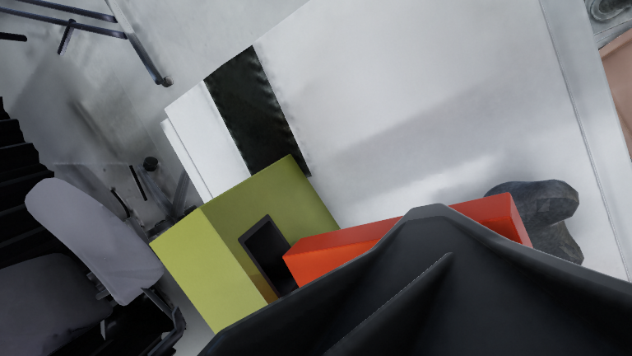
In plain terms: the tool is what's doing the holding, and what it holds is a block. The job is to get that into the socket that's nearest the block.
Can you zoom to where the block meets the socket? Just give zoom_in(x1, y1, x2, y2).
zoom_in(180, 170, 360, 350)
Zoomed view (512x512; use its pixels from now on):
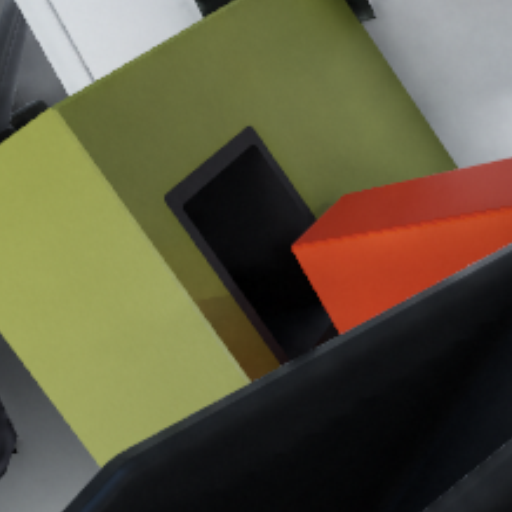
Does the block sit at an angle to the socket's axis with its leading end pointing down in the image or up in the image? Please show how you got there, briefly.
Leading end at (355, 287)
10 mm back along its center line: (398, 282)
If it were straight, that would be at (398, 271)
The difference has a component of 9.7 px down in the image
At about 6.42 px/mm, that's 9.7 / 6.42 = 1.5 mm
Its rear end leans asin(1.5 / 10) = 9° that way, so its leading end points up in the image
Answer: up
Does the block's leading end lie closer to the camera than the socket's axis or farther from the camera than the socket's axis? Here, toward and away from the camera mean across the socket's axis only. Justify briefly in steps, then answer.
Leading end at (355, 287), socket at (274, 250)
Gap along the axis ≈ 8.5 mm
Pushed straight in, it lands at (320, 300)
Its miss has a component of 27.8 px farther from the camera
Scale that way ≈ 4.22 px/mm
Offset = 27.8 / 4.22 = 6.6 mm
Answer: farther
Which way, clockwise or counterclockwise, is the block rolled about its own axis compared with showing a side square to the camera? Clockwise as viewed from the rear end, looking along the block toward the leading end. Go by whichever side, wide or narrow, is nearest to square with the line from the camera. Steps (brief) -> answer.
Across its leading end, its midline runs from (316, 218) to (392, 354)
Square to the camera, that would run from (347, 205) to (363, 375)
So it's rolled about 33° counterclockwise
Answer: counterclockwise
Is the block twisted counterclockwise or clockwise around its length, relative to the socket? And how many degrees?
1° clockwise
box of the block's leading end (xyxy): [288, 193, 414, 388]
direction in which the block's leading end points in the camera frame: [-0.73, 0.29, 0.62]
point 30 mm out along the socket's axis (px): (403, 195)
